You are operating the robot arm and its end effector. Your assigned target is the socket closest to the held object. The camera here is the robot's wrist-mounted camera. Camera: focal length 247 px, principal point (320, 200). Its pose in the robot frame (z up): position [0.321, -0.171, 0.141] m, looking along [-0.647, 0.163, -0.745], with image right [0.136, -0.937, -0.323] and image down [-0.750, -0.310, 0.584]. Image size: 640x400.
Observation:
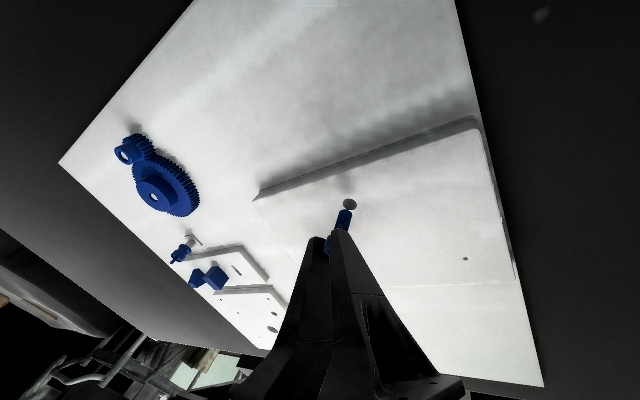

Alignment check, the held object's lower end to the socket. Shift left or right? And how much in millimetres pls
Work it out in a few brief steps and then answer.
Leading end at (345, 213), socket at (349, 204)
Gap along the axis ≈ 9.0 mm
Pushed straight in, it lands at (349, 204)
Its miss has a component of 0.4 px left
Scale that way ≈ 1.59 px/mm
Offset = 0.4 / 1.59 = 0.3 mm
Answer: right, 0.3 mm

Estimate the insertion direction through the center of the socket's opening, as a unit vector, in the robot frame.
[0.00, 0.00, -1.00]

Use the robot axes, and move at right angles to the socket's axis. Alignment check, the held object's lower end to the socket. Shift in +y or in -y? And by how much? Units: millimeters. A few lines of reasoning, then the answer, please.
Move right ≈ 0.3 mm, along [-0.07, -1.00, 0.00]
Move away from the camera ≈ 0.0 mm, along [-1.00, 0.07, 0.00]
y: 0.3 × -1.0 + 0.0 × 0.07 = -0.3 mm
Answer: -y, 0.3 mm

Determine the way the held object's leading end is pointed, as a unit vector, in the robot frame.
[0.16, 0.06, -0.98]

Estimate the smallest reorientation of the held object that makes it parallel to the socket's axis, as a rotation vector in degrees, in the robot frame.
[-4, 9, 0]
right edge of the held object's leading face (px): (352, 215)
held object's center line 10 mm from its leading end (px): (342, 226)
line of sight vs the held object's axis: 51°
